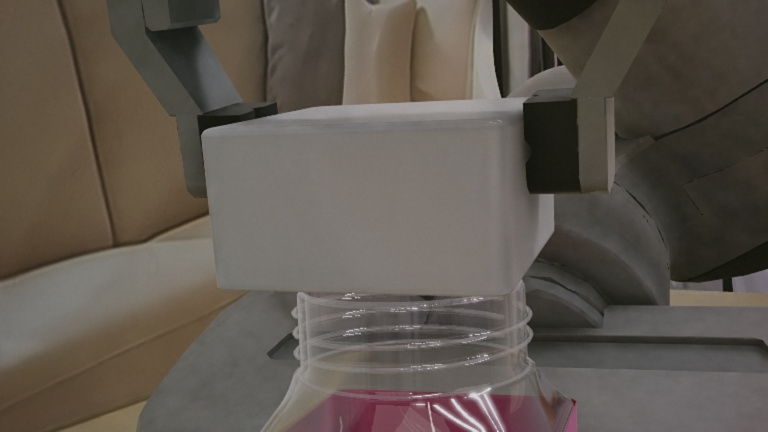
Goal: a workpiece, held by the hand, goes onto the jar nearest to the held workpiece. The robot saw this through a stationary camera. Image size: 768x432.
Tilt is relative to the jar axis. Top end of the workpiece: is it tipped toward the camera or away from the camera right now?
toward

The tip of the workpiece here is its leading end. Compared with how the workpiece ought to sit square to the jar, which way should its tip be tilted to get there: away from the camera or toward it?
Toward it

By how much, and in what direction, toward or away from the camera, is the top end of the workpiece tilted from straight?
6° toward the camera

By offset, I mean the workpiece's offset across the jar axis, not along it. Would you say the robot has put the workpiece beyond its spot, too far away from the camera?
Yes

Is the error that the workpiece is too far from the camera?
Yes

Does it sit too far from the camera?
Yes.

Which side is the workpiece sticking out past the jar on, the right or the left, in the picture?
left

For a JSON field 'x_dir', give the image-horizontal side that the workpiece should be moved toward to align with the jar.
right
